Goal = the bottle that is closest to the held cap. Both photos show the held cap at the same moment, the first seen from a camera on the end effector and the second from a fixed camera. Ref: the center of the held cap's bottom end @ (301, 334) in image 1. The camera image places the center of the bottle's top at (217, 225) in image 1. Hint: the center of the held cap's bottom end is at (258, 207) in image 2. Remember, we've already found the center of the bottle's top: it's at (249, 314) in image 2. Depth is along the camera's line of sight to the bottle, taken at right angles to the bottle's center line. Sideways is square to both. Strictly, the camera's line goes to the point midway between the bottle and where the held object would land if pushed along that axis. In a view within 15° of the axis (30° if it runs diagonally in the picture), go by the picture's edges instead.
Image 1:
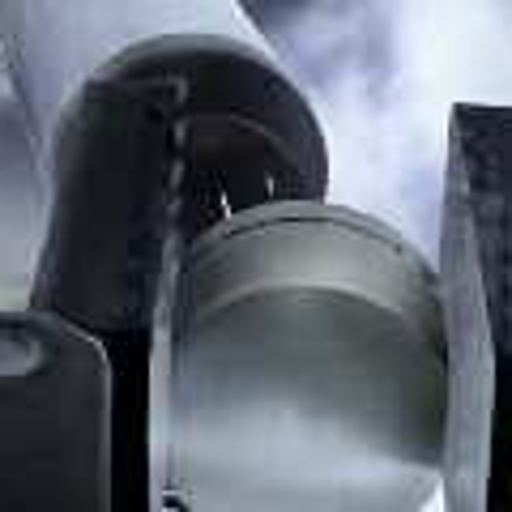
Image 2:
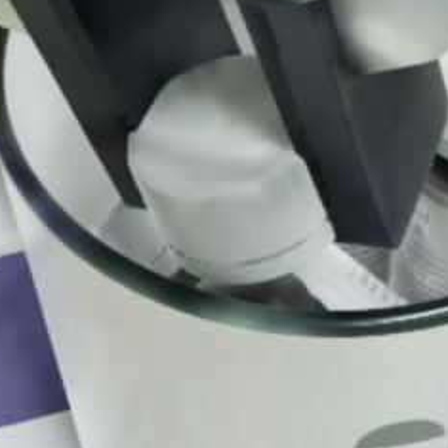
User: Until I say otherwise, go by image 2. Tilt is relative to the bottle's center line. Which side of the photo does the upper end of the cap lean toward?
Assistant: The left.
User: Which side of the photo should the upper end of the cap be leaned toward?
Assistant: The right.
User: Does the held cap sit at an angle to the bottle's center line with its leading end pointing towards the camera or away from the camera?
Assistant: Towards
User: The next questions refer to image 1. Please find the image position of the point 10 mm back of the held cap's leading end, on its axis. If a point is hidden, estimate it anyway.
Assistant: (302, 401)
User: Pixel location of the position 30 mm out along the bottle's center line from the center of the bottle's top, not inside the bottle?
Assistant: (307, 396)
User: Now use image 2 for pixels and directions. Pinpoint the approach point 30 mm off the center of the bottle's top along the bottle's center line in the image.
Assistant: (238, 153)
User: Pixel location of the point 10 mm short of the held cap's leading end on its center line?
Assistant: (232, 144)
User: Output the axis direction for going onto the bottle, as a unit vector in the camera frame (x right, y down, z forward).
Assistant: [-0.01, 0.64, 0.77]
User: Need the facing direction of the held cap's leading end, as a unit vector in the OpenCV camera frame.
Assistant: [0.22, 0.67, 0.71]
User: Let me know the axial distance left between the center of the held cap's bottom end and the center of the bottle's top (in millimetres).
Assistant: 21.3
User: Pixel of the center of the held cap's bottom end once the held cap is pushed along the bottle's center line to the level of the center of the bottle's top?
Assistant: (264, 316)
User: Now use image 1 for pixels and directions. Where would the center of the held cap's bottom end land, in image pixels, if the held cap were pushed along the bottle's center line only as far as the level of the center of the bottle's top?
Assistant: (238, 219)
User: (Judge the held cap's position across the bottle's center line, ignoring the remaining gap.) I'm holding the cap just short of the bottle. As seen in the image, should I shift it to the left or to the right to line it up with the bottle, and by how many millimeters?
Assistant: To the left, 1.7 mm
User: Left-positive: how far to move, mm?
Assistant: 1.7 mm
